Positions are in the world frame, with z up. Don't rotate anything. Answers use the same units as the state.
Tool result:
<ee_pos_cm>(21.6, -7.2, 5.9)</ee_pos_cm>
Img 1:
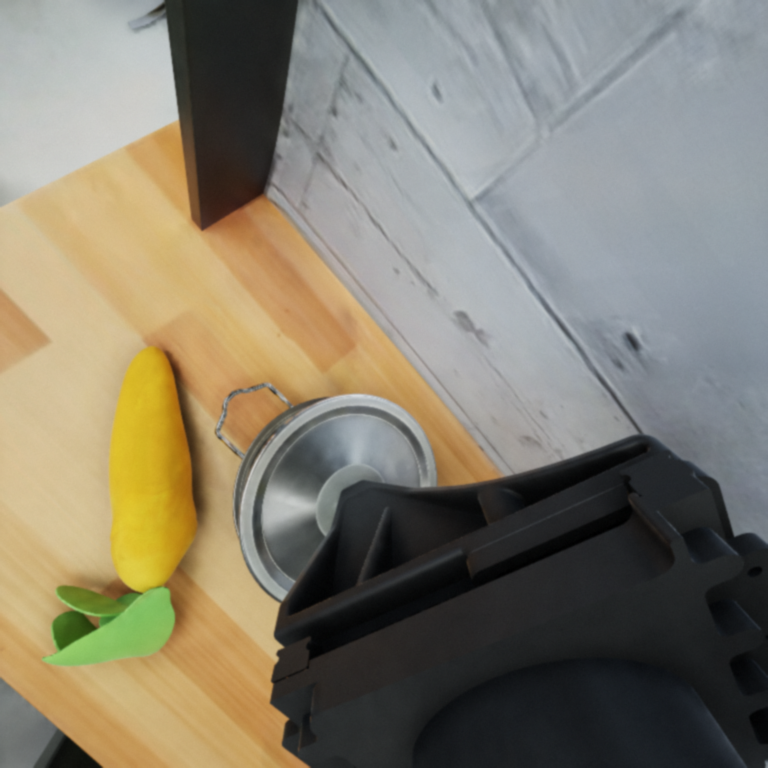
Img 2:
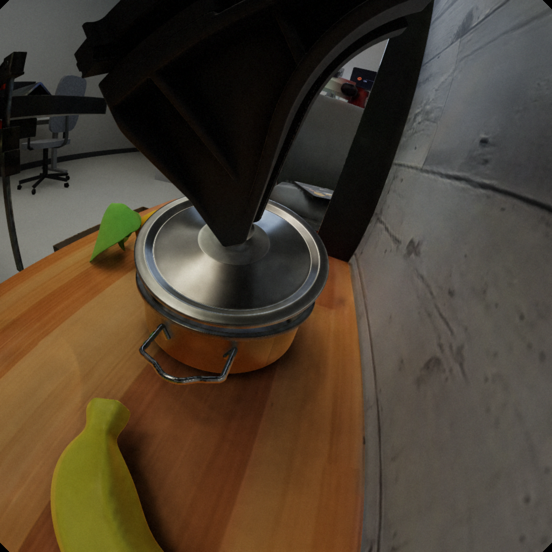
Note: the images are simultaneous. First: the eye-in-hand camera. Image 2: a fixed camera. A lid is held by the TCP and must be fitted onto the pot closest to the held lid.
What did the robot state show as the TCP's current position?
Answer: (21.6, -7.2, 5.9)
